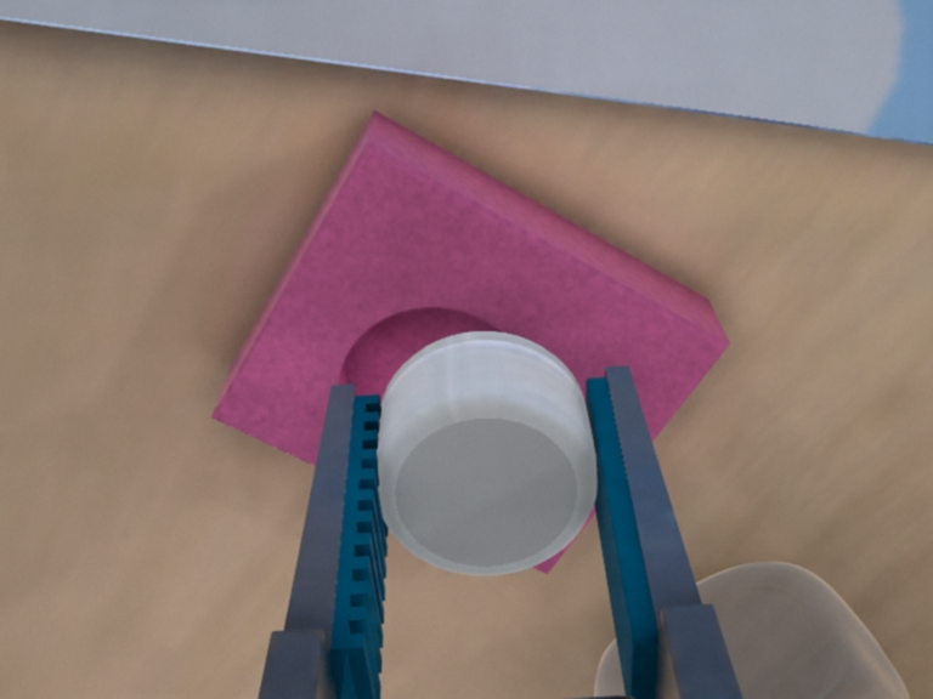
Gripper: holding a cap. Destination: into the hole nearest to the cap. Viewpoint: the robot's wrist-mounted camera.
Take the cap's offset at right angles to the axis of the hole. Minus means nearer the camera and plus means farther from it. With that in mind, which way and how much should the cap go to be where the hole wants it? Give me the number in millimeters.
+10 mm

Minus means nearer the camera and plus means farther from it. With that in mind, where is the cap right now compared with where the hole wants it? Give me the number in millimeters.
-10 mm
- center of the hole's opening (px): (433, 392)
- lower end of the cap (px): (482, 414)
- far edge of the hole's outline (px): (435, 471)
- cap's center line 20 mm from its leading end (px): (486, 487)
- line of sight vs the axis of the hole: 30 degrees
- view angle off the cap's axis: 32 degrees
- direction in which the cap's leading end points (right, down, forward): [-0.01, -0.48, 0.88]
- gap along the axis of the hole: 24 mm
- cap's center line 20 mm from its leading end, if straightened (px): (486, 486)
